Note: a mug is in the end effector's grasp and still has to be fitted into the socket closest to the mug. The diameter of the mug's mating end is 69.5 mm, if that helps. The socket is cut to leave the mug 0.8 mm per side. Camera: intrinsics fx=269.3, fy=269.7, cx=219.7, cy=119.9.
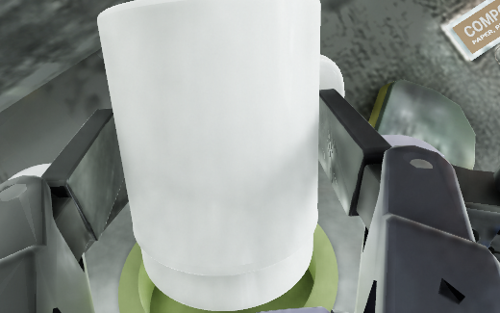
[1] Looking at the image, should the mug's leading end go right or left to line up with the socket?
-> Left

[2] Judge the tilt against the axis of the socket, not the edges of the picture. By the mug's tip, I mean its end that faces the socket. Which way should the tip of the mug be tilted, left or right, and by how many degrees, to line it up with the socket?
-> Right, 4 degrees

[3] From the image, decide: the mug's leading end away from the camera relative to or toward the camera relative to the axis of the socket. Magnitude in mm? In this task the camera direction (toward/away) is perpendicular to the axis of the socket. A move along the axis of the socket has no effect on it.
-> Away, 1 mm

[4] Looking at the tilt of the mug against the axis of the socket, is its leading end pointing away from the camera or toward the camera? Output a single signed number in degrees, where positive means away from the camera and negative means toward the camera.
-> -5

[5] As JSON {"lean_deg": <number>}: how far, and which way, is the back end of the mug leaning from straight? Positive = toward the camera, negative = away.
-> {"lean_deg": -5}
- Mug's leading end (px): (227, 238)
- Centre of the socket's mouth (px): (225, 252)
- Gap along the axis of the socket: 6 mm
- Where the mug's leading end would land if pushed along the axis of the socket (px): (229, 250)
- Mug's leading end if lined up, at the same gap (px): (223, 240)
